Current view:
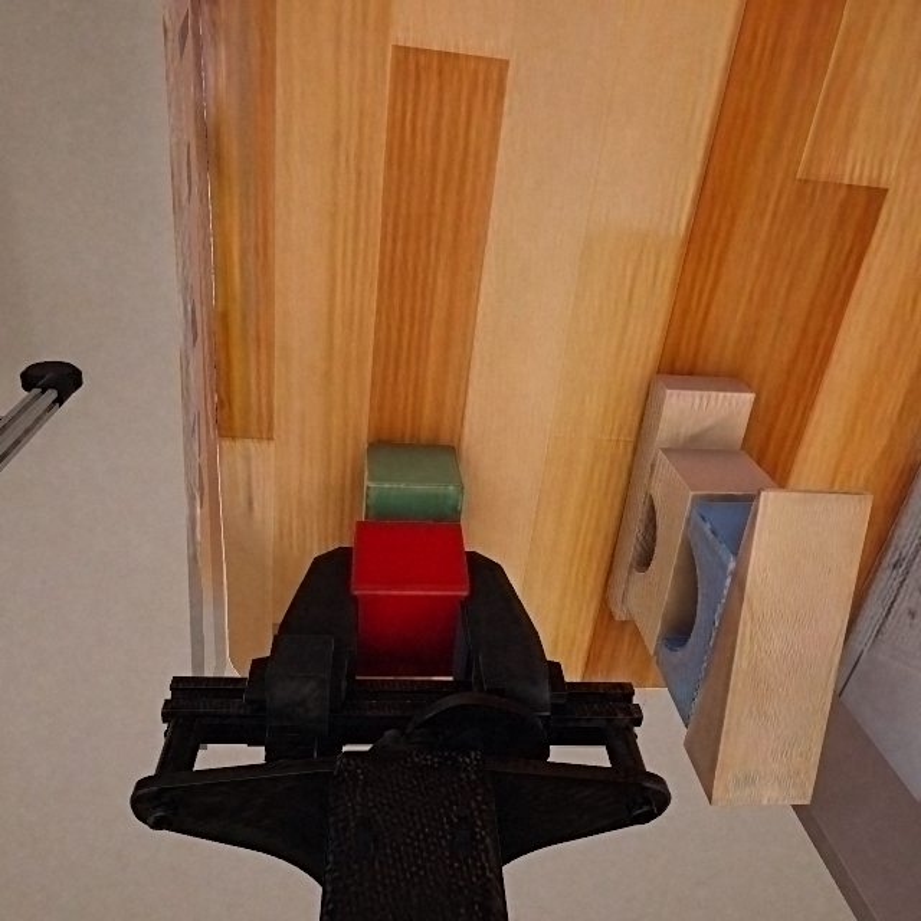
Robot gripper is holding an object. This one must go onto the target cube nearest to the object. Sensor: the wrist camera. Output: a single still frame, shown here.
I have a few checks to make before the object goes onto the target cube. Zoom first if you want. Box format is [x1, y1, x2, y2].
[250, 440, 530, 720]
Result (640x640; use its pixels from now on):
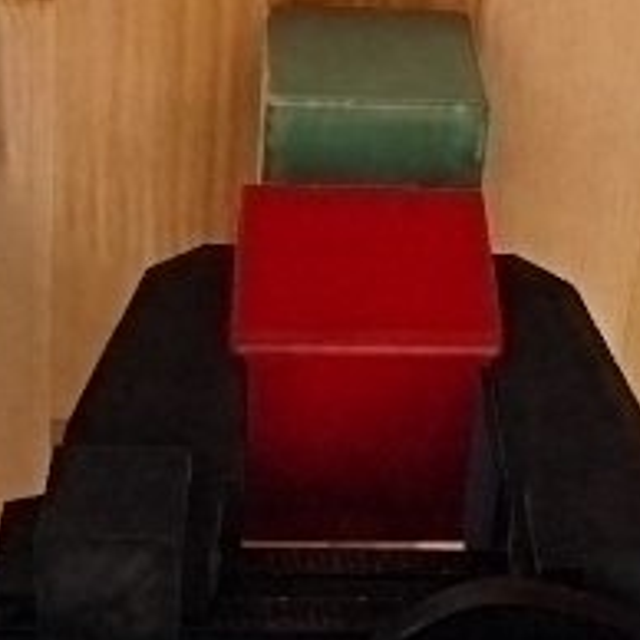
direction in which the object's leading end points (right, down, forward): [-0.08, -0.51, 0.86]
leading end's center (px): (356, 282)
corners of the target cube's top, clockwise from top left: (263, 95), (493, 103), (471, 297), (254, 293)
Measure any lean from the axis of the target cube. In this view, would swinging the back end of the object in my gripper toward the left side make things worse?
Yes
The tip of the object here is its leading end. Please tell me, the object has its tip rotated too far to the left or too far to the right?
Too far to the right.
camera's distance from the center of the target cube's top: 23.3 cm
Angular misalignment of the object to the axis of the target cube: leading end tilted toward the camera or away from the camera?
toward
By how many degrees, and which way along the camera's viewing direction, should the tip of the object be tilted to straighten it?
3.4° away from the camera
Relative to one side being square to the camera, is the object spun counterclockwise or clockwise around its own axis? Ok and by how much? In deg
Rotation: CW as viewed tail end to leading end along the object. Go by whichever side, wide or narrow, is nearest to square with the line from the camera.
clockwise, 4.3°
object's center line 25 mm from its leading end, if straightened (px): (366, 414)
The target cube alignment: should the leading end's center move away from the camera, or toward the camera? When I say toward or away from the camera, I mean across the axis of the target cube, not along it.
away
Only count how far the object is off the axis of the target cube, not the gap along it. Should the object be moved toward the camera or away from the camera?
away from the camera
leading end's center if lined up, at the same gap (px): (380, 296)
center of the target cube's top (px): (371, 200)
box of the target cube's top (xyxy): [254, 95, 493, 297]
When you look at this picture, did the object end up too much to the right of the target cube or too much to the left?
left
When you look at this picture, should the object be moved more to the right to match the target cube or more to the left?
right
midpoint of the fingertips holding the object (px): (358, 328)
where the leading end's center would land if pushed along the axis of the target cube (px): (349, 186)
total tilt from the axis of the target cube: 3.7°
